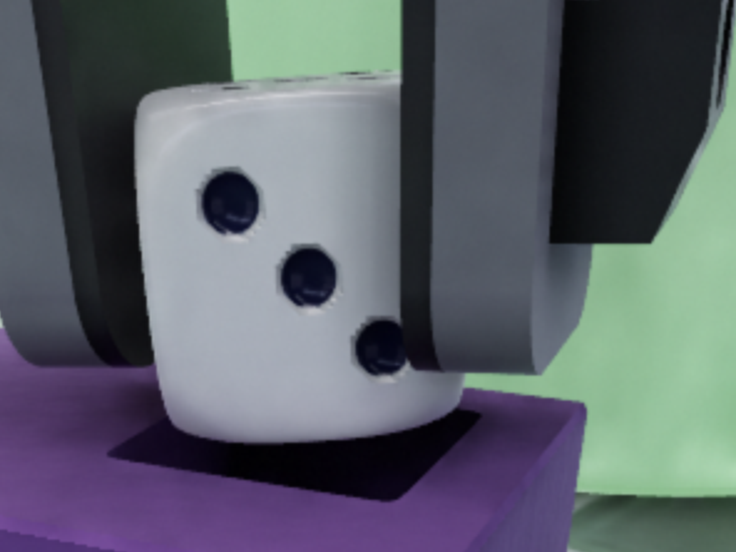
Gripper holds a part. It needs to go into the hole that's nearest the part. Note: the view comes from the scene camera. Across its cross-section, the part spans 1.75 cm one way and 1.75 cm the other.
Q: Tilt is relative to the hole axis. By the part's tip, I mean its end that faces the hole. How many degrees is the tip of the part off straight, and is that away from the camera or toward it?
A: 2°, toward the camera

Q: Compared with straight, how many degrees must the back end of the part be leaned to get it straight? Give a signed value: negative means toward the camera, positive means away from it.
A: -2°

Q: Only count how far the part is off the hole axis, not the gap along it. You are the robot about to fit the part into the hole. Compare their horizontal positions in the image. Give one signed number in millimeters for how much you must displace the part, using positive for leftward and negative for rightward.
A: +0.6 mm

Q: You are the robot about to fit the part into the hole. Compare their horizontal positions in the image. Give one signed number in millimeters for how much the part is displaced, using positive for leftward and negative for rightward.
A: -0.6 mm

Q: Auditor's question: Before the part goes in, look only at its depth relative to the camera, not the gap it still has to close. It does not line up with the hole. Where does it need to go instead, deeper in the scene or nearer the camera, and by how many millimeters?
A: Nearer the camera, 1.4 mm

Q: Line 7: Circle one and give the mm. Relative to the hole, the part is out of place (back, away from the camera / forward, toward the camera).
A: Back, away from the camera, 1.4 mm

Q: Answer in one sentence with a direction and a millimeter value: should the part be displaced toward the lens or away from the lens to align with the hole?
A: It should be displaced 1.4 mm toward the lens.

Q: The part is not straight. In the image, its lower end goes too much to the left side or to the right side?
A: right

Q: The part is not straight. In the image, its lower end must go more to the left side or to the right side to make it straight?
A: left
